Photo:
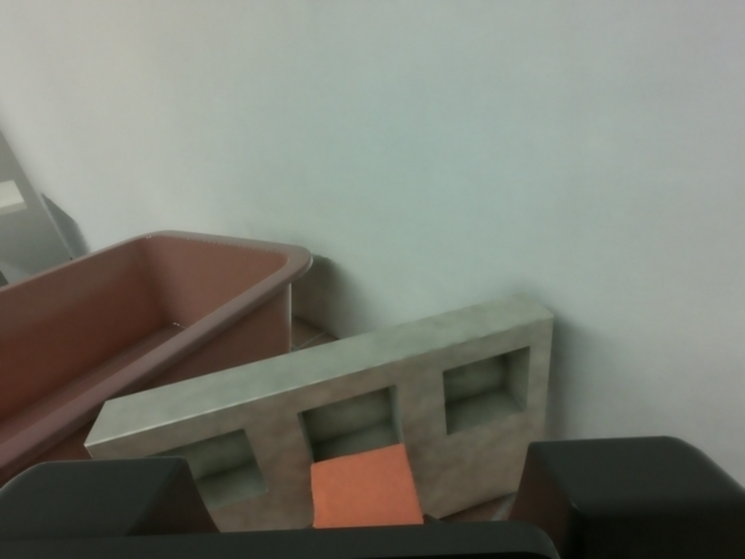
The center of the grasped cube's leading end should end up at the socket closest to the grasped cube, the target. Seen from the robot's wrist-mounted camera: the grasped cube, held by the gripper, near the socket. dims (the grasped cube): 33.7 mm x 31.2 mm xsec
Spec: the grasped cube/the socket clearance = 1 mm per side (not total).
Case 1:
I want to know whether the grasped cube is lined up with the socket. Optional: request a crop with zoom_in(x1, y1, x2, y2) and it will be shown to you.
zoom_in(220, 289, 490, 559)
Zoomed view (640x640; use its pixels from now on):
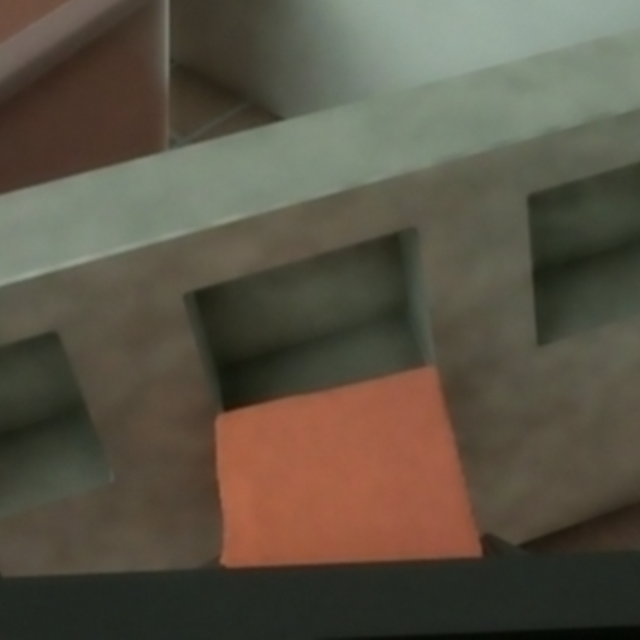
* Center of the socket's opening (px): [319, 339]
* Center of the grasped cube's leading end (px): [339, 438]
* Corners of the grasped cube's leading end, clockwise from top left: [213, 411], [435, 361], [448, 462], [253, 507]
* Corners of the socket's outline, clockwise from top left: [180, 293], [417, 225], [438, 378], [226, 446]
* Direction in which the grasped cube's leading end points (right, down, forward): [-0.16, -0.57, 0.80]
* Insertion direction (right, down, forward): [-0.25, -0.41, 0.88]
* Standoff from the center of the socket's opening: 4.6 mm
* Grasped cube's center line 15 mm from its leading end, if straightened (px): [363, 526]
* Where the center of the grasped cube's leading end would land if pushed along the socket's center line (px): [333, 414]
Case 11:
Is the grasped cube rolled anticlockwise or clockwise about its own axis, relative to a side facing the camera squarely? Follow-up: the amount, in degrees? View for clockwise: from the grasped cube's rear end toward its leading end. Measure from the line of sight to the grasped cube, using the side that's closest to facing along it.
Anticlockwise, 3°
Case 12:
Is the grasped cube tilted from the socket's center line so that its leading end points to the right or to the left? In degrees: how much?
Right, 6°
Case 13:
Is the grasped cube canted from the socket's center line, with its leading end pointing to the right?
Yes
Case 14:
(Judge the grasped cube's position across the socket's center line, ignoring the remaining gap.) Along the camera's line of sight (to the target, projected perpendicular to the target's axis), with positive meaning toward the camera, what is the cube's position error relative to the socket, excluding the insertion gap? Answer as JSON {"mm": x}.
{"mm": -17.2}
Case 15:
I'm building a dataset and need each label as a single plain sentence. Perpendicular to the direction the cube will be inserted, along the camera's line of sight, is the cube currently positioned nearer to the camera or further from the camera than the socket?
It is positioned further from the camera.
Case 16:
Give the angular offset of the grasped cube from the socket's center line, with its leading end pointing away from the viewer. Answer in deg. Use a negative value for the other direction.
-10
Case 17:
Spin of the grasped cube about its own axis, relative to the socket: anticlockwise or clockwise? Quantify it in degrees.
Anticlockwise, 1°
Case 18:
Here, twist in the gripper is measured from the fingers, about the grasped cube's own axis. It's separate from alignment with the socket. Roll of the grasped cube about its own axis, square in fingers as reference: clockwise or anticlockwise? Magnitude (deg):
Anticlockwise, 5°
